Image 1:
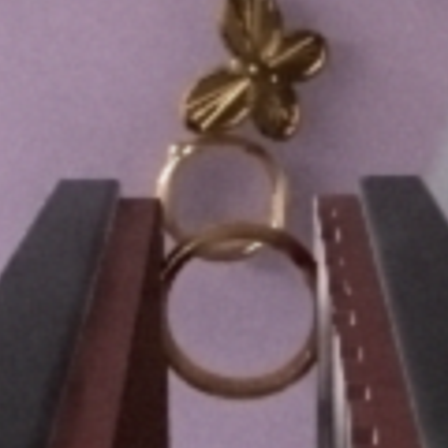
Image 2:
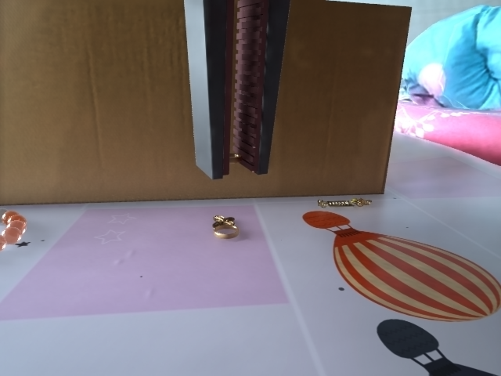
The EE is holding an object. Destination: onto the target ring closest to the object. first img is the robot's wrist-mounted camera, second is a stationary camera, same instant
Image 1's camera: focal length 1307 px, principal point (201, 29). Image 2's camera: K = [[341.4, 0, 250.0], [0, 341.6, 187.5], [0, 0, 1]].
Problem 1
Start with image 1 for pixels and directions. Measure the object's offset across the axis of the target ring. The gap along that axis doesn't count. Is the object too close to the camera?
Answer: Yes.
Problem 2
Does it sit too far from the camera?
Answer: No.
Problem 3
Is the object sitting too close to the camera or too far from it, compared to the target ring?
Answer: Too close
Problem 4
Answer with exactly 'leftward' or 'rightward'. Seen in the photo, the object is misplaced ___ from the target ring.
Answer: rightward
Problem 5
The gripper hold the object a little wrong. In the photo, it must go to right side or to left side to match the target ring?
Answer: Left side
